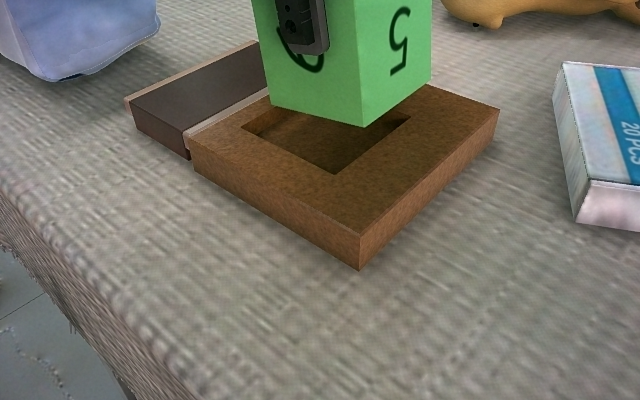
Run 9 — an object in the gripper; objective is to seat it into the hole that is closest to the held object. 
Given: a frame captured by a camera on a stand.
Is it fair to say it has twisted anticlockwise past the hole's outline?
Yes

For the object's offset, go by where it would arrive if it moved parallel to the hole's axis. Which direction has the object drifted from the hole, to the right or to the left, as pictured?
It has drifted to the right.

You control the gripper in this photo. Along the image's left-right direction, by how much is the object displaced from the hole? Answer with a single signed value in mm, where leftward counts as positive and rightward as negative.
-13.9 mm

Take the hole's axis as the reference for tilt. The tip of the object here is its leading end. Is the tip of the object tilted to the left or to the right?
The tip is tilted to the right.

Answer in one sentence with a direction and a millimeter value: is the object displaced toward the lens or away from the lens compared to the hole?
It is displaced 11.2 mm away from the lens.

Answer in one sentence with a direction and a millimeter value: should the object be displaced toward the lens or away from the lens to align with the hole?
It should be displaced 11.2 mm toward the lens.

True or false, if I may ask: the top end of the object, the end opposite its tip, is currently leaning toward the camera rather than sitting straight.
False

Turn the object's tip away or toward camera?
away

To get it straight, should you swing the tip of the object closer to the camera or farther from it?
farther
